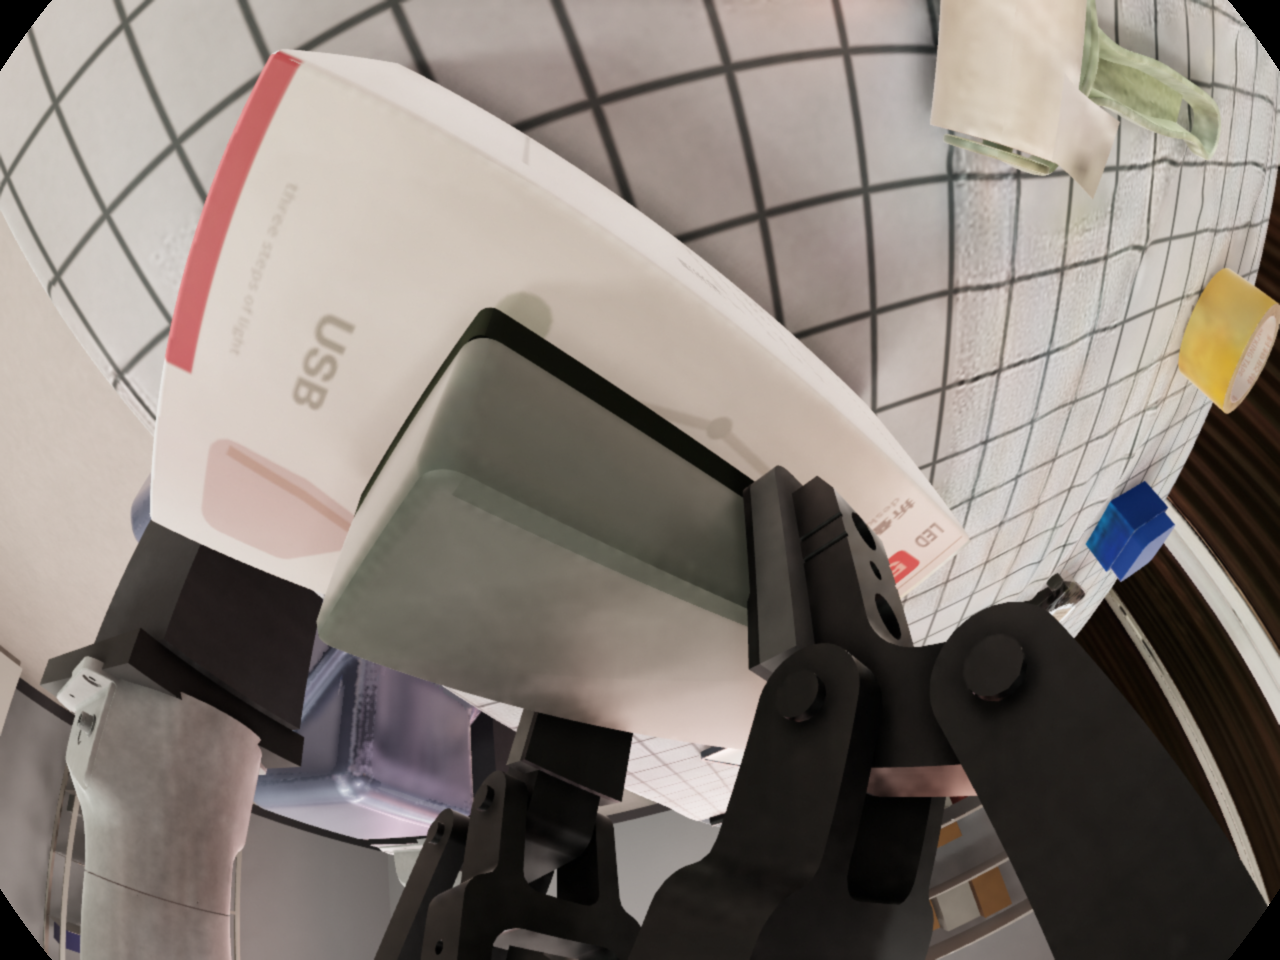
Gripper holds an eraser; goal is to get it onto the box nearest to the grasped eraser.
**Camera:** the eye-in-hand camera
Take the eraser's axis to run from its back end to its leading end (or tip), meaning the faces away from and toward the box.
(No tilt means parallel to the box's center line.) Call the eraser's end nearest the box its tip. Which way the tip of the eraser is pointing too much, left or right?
It points too much to the right.
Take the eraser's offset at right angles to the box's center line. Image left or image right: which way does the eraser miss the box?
Image right
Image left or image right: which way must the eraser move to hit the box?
Image left
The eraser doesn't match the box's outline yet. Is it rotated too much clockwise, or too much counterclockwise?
It's rotated too much clockwise.
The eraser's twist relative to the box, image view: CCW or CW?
CW
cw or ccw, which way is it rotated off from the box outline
cw
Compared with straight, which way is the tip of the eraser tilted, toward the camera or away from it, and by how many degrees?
Toward the camera, 2.1°
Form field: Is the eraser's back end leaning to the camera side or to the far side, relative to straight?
The back end leans 2.1° to the far side.
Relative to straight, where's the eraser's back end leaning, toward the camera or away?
It's leaning away from the camera.
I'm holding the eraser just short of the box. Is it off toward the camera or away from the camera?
It's off toward the camera.
